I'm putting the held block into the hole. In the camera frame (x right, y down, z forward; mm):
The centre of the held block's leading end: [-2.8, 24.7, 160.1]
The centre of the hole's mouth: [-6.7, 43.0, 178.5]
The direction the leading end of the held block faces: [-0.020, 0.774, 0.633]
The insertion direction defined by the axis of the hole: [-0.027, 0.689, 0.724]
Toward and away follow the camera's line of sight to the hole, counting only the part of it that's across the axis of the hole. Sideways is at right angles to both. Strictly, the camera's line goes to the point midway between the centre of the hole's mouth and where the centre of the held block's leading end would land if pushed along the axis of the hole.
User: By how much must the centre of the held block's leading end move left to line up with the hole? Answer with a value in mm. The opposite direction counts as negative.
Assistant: +3

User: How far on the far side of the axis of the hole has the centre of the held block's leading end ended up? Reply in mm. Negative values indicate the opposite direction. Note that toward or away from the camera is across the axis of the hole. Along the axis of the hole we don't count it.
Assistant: +1

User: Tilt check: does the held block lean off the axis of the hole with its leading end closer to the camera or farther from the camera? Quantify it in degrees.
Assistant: 7.1 degrees closer
